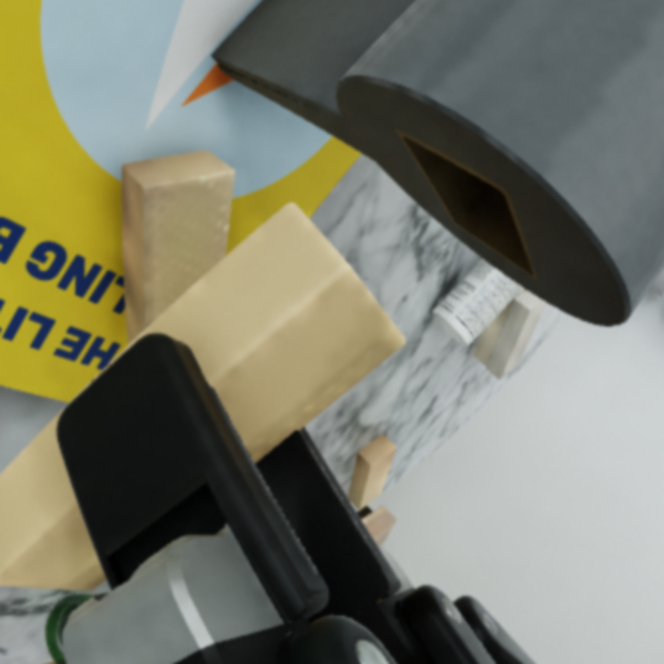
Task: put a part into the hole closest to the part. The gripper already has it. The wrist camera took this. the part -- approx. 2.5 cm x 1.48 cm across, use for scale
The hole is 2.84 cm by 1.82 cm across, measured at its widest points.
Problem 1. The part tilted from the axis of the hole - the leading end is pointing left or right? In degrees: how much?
Right, 11°
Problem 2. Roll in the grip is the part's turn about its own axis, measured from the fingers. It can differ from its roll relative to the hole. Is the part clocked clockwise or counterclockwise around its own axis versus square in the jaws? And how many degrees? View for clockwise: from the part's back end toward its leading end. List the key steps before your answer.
Across its leading end, its midline runs from [328, 244] to [384, 310]
Square in the fingers, that would run from [327, 244] to [384, 310]
So it's rolled about 2° counterclockwise
So: Counterclockwise, 2°
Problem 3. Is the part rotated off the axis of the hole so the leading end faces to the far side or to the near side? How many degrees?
Far side, 1°
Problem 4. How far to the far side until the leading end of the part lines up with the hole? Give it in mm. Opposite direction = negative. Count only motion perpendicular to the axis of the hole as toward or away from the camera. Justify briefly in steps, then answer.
Leading end at [354, 275], hole at [475, 211]
Gap along the axis ≈ 19.6 mm
Pushed straight in, it lands at [442, 171]
Its miss has a component of 9.6 px to the near side
Scale that way ≈ 1.67 px/mm
Offset = 9.6 / 1.67 = 5.7 mm
So: 5.7
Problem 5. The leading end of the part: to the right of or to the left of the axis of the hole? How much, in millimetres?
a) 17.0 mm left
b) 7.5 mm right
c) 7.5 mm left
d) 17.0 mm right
c
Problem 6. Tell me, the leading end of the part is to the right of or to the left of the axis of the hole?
Left
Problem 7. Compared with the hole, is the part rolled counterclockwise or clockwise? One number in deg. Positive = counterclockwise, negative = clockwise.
1
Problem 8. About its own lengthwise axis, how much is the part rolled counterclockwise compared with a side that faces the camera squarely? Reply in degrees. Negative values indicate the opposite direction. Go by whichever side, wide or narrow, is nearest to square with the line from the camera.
35
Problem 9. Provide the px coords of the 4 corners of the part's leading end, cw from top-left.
[290, 197], [350, 265], [409, 343], [357, 282]
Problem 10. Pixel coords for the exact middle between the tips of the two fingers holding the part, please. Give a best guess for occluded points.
[176, 411]
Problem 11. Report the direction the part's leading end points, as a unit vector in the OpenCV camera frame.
[0.77, -0.64, -0.06]
